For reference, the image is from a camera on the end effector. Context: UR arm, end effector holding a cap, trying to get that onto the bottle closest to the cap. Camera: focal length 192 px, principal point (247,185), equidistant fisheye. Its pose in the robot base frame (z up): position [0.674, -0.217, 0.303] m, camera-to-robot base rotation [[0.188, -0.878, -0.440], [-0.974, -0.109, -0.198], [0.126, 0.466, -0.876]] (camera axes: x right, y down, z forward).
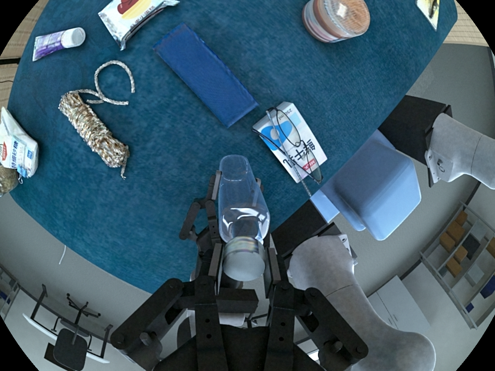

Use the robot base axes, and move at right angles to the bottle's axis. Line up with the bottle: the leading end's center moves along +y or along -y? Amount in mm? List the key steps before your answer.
Move right ≈ 4.2 mm, along [0.29, -0.96, 0.00]
Move to the far side ≈ 0.3 mm, along [-0.96, -0.29, 0.00]
y: 4.2 × -0.96 + 0.3 × -0.29 = -4.1 mm
=> 4.1 mm -y
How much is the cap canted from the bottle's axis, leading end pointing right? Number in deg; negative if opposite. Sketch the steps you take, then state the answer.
Leading end at (244,252)
10 mm back along its center line: (244,260)
If it were straight, that would be at (245,261)
The difference has a component of 1.3 px left
At about 1.27 px/mm, that's 1.3 / 1.27 = 1.0 mm
Its back end leans asin(1.0 / 10) = 6° that way, so its leading end points right
=> 6
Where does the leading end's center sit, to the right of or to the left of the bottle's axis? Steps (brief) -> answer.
Leading end at (244,252), bottle at (248,246)
Gap along the axis ≈ 5.6 mm
Pushed straight on, it lands at (243,247)
Its miss has a component of 5.0 px left
Scale that way ≈ 1.18 px/mm
Offset = 5.0 / 1.18 = 4.2 mm
=> left
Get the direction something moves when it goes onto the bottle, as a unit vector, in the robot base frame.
[0.00, 0.00, -1.00]
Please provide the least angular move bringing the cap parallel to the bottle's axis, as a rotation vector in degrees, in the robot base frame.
[8, -5, 0]
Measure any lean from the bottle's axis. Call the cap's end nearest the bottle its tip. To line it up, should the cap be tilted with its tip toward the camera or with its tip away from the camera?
Tilt it 7° with its tip toward the camera.
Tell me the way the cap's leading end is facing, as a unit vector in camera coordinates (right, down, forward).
[-0.01, -0.37, 0.93]
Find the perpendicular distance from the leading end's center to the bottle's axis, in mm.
4.2
